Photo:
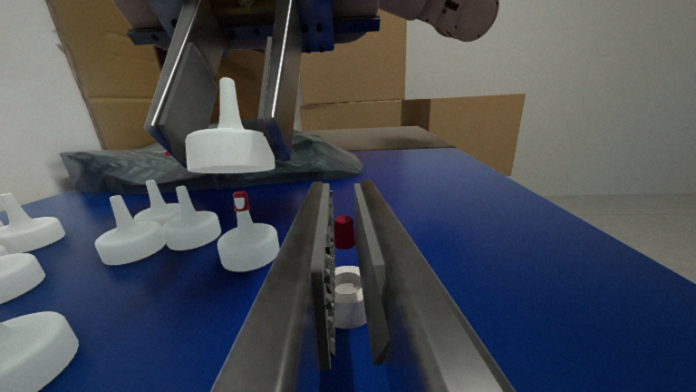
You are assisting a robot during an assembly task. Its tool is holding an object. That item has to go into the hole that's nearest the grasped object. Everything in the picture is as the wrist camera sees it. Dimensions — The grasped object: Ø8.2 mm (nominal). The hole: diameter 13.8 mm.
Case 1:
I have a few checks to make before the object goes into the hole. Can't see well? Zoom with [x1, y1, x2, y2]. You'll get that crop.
[250, 180, 420, 350]
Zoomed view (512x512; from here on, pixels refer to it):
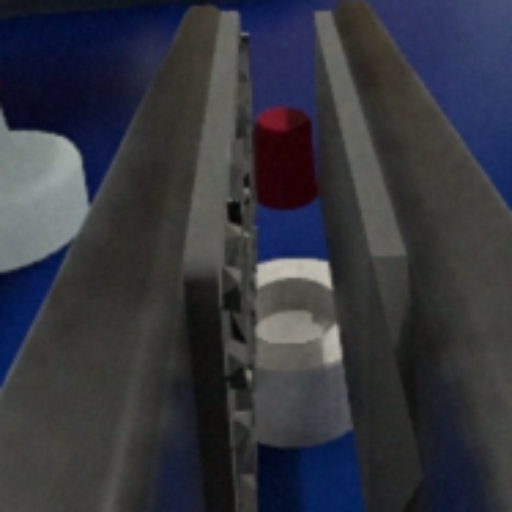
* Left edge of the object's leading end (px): (251, 193)
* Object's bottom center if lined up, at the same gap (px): (282, 165)

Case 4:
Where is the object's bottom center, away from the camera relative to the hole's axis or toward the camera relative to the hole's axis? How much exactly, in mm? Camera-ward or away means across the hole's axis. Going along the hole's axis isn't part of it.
Toward, 6 mm
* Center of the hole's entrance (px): (291, 309)
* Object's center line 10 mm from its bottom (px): (282, 118)
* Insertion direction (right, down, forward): [0.05, 0.94, 0.35]
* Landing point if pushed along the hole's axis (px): (295, 341)
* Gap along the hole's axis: 23 mm
